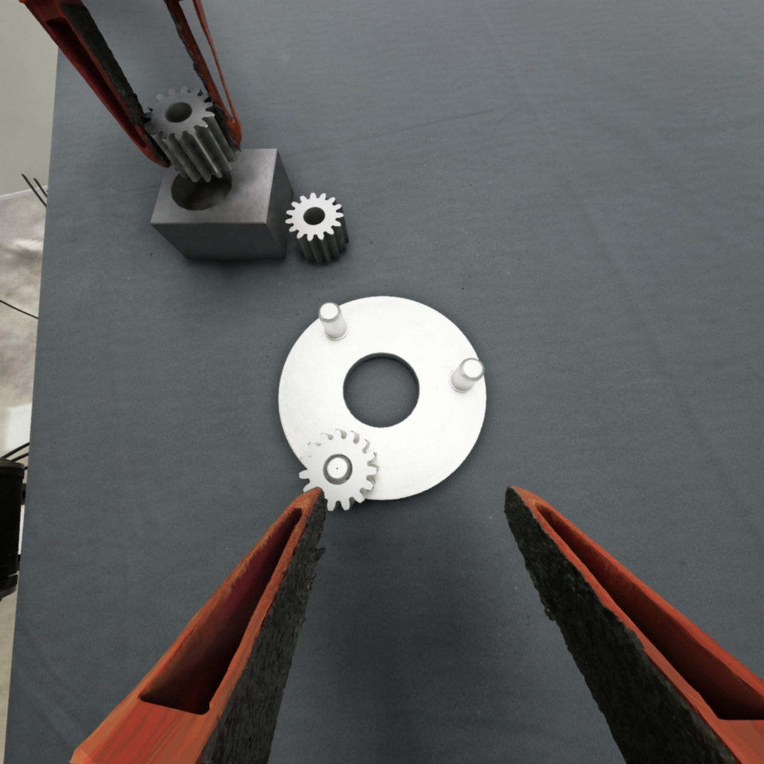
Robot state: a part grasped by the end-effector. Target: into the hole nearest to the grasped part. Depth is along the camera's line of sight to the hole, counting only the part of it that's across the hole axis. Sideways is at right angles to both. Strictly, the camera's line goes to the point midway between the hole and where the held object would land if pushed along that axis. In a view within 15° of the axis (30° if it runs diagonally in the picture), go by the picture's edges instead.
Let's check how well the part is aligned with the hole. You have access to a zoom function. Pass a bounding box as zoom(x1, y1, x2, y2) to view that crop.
zoom(120, 80, 300, 260)
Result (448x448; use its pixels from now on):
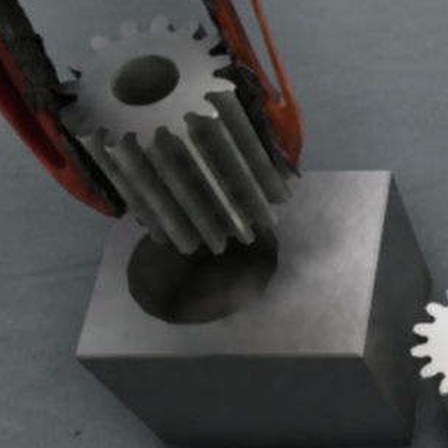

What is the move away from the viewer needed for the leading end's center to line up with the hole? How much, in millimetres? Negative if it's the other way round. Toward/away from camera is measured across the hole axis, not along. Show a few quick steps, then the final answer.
Leading end at [216, 193], hole at [202, 262]
Gap along the axis ≈ 12.8 mm
Pushed straight in, it lands at [245, 239]
Its miss has a component of 0.5 px away from the viewer
Scale that way ≈ 2.7 px/mm
Offset = 0.5 / 2.7 = 0.2 mm
=> -0.2

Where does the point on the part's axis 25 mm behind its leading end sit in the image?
[146, 82]

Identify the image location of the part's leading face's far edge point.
[182, 144]

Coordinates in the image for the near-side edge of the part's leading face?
[251, 244]

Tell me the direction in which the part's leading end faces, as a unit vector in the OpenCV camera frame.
[0.03, 0.24, 0.97]
